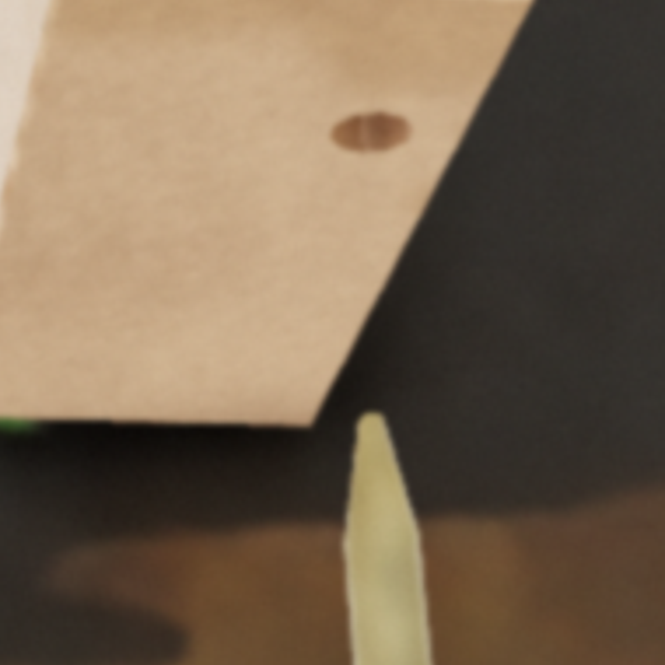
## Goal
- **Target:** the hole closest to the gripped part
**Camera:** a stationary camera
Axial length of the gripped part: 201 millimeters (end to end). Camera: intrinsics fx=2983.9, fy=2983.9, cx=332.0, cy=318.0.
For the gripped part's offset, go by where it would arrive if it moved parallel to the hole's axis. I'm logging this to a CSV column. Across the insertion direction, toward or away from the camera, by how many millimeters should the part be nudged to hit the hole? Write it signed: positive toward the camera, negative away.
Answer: -6

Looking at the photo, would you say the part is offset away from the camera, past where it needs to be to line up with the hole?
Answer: No

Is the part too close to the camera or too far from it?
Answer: Too close

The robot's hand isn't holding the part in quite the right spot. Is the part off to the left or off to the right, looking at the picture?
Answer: It's off to the left.

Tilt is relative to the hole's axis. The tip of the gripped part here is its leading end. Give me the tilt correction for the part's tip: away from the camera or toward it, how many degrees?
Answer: Toward the camera, 13.6°

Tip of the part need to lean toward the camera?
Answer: Yes

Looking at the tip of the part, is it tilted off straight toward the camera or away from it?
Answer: Away
